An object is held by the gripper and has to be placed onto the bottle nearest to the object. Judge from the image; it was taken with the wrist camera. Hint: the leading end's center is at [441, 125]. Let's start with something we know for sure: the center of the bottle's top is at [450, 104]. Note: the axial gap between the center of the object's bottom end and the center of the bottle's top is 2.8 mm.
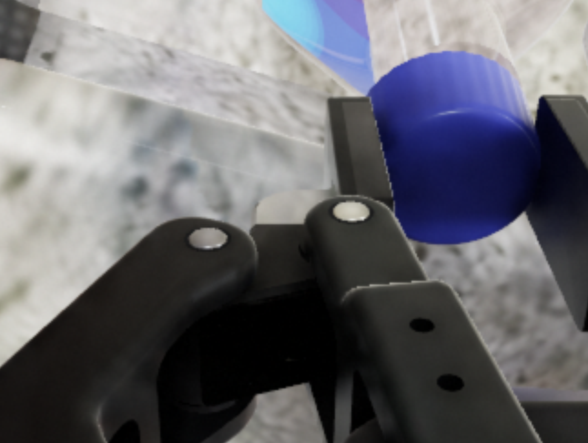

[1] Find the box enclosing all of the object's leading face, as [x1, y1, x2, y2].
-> [356, 51, 528, 192]
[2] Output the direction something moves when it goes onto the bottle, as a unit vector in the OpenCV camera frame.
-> [0.00, -0.64, 0.77]
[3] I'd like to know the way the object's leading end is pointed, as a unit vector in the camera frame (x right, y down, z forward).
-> [0.00, -0.64, 0.77]
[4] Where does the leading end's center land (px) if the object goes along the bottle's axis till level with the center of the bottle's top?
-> [439, 117]
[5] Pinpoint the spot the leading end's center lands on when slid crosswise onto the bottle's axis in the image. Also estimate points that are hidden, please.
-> [452, 113]
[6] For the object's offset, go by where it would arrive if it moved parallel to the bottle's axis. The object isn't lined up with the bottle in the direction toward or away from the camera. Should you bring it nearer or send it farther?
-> Nearer
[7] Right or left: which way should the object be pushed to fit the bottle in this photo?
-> It should be pushed to the right.
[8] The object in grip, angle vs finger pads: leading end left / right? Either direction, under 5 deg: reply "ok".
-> ok
